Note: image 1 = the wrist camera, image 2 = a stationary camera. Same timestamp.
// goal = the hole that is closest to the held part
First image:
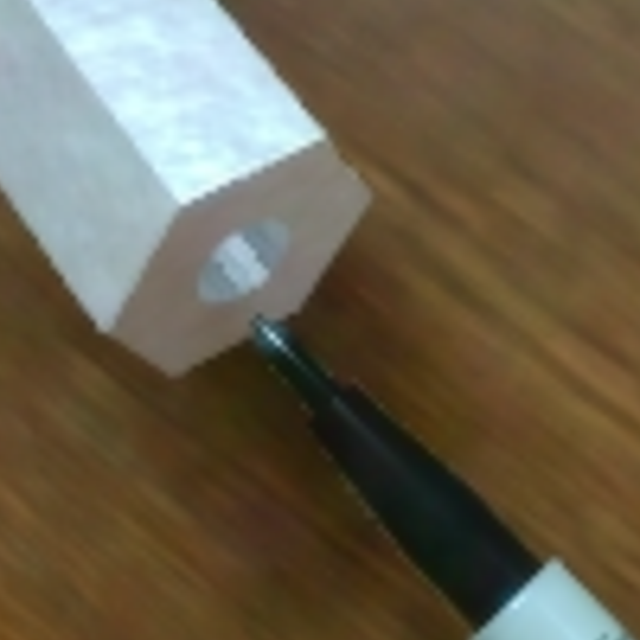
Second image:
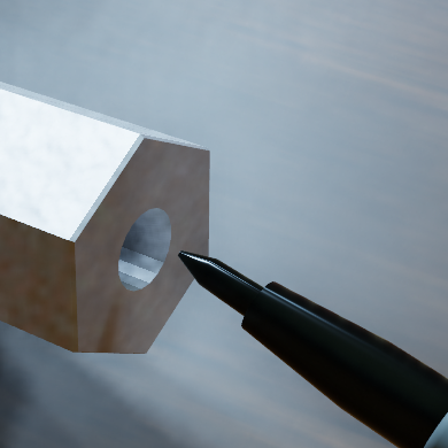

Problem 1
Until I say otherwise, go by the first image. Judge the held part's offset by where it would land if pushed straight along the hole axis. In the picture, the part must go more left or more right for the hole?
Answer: More right
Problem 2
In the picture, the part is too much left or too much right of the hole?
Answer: Too much left
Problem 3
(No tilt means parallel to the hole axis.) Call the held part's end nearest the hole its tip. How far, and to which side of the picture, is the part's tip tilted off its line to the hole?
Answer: 3° to the left
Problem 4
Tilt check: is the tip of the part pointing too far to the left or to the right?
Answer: left
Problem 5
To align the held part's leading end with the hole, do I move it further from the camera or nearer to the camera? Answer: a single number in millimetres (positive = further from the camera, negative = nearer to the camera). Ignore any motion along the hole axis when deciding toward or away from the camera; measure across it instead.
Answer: +3
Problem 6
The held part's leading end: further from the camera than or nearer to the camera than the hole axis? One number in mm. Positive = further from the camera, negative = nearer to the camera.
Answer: -3
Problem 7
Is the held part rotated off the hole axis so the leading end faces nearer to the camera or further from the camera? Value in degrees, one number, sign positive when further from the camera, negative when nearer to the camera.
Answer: -17
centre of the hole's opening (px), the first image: (243, 262)
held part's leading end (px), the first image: (253, 316)
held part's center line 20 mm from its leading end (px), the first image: (398, 478)
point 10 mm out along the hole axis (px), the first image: (302, 336)
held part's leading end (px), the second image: (179, 253)
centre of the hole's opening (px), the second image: (145, 249)
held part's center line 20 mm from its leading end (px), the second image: (325, 349)
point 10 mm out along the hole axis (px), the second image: (215, 276)
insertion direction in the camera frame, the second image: [-0.70, -0.31, 0.65]
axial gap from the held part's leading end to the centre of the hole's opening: 7 mm
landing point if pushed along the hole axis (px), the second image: (134, 236)
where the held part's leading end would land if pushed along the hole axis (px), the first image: (215, 267)
